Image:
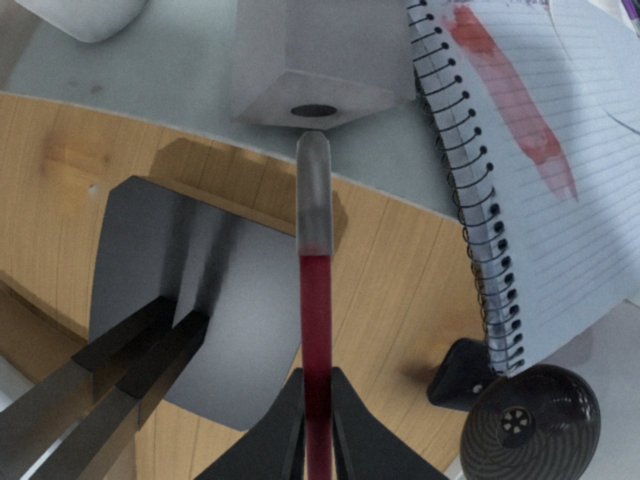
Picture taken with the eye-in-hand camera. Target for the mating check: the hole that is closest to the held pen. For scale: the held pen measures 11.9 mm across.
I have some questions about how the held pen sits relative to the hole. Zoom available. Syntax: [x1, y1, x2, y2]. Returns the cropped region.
[230, 70, 400, 240]
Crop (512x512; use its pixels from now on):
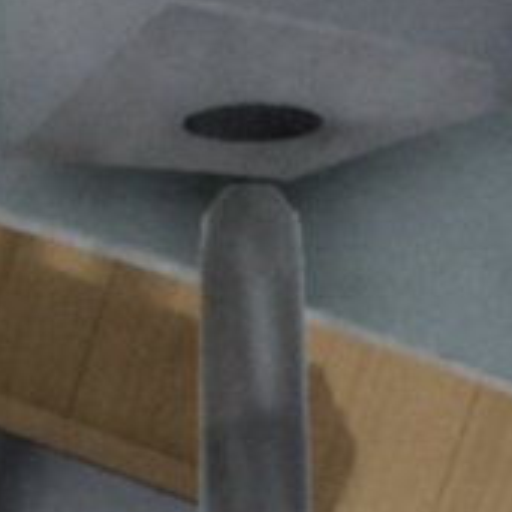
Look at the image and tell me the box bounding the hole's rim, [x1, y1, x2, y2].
[181, 103, 324, 141]
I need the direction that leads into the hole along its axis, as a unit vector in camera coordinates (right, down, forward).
[-0.02, -0.99, -0.14]
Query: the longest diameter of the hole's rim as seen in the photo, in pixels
142 px
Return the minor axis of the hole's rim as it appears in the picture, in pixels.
38 px
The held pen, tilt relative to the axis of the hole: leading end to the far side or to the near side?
far side
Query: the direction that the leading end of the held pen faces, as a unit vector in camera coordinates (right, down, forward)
[-0.02, -1.00, -0.01]
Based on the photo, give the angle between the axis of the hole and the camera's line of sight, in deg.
74 degrees
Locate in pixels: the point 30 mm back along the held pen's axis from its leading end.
(254, 455)
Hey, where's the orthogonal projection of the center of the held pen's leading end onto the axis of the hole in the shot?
(253, 185)
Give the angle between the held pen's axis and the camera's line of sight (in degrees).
70 degrees
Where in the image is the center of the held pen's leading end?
(250, 186)
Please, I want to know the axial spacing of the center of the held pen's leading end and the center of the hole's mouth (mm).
7 mm
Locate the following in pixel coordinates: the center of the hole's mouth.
(253, 124)
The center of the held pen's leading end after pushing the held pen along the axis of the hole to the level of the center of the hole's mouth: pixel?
(249, 125)
